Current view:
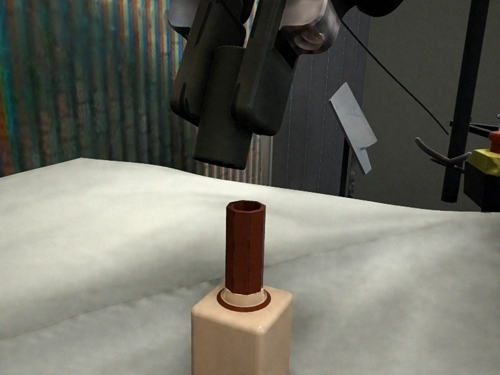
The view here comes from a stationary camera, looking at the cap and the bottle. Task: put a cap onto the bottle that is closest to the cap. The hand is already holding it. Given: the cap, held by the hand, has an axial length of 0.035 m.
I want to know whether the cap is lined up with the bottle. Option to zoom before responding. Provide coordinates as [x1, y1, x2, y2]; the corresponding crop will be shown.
[110, 60, 320, 270]
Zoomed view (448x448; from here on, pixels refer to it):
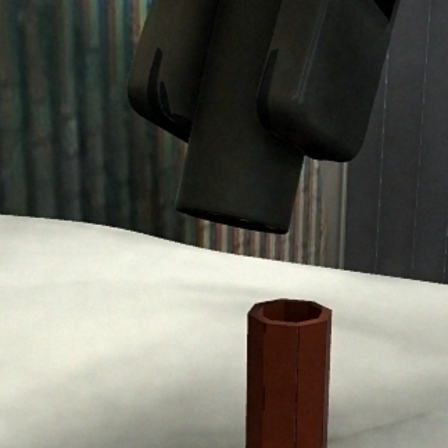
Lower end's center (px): (231, 221)
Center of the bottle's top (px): (290, 311)
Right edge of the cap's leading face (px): (287, 234)
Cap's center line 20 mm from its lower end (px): (259, 88)
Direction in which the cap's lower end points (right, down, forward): [-0.21, 0.98, -0.04]
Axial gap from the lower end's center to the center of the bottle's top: 0.0134 m
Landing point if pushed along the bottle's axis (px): (230, 309)
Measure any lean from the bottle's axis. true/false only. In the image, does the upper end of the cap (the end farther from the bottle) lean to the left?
false
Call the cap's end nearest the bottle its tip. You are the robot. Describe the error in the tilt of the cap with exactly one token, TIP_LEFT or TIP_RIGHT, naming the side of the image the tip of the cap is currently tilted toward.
TIP_LEFT
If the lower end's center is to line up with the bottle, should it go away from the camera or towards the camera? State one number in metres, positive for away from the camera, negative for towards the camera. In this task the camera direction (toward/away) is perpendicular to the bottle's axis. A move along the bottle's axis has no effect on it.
-0.0006
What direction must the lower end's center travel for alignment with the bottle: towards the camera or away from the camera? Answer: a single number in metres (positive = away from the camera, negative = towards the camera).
-0.0006
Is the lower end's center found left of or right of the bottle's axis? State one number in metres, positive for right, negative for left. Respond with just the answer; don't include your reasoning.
-0.0089
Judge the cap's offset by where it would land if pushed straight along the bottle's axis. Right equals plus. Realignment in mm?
8.9 mm
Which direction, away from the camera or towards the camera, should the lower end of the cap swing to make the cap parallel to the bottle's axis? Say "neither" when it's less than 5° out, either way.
Away
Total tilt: 22°
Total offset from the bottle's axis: 0.0089 m
